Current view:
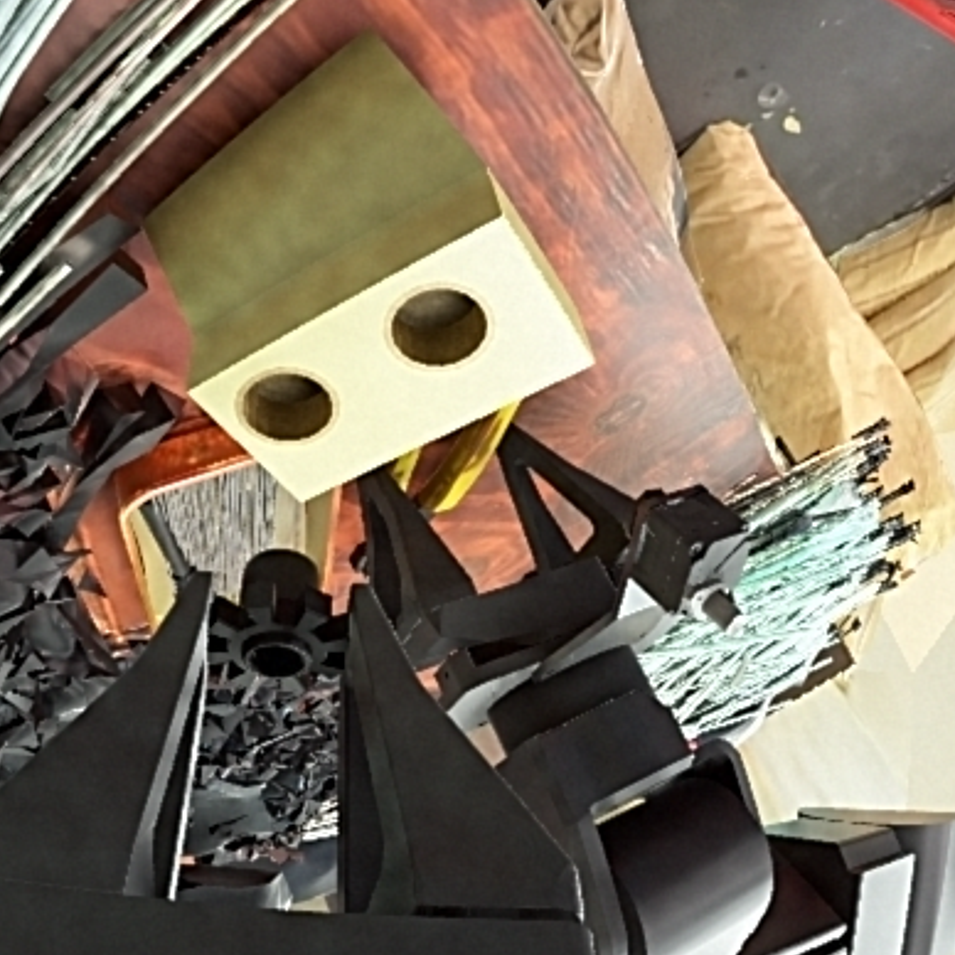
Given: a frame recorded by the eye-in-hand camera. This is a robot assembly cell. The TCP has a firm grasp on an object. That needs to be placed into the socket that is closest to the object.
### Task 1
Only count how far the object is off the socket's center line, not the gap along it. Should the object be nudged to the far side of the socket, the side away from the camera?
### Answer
No

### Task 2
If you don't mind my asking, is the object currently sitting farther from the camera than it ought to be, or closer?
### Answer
farther

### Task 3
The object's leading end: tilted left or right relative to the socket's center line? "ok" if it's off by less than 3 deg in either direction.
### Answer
ok

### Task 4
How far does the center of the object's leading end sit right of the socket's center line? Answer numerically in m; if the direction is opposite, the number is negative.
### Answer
-0.0002

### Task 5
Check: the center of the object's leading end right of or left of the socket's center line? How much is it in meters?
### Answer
0.0002 m left
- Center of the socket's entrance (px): [287, 408]
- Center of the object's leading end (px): [281, 569]
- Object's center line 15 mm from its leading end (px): [277, 637]
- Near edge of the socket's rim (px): [288, 372]
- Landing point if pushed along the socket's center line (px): [285, 439]
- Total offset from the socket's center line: 0.0085 m
